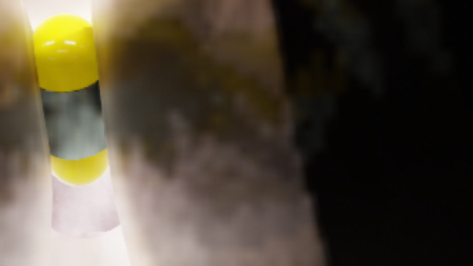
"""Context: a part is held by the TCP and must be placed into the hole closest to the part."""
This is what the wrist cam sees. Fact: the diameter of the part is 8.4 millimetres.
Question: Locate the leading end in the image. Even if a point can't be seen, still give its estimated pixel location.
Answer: [82, 177]

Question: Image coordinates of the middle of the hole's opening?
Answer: [86, 196]

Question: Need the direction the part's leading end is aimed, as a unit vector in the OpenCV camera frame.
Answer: [0.11, 0.86, 0.49]

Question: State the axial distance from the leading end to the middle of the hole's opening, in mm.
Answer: 6.1 mm

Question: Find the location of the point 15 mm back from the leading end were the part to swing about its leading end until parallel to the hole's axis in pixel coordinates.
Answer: [69, 73]

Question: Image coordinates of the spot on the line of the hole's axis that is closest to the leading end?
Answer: [81, 158]

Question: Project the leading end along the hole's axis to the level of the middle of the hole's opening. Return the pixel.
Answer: [87, 215]

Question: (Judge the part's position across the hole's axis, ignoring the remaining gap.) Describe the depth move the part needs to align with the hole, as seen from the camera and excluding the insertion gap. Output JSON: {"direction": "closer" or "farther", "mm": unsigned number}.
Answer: {"direction": "farther", "mm": 3.3}

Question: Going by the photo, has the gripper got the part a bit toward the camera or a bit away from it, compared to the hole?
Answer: A bit toward the camera, 3.3 mm.
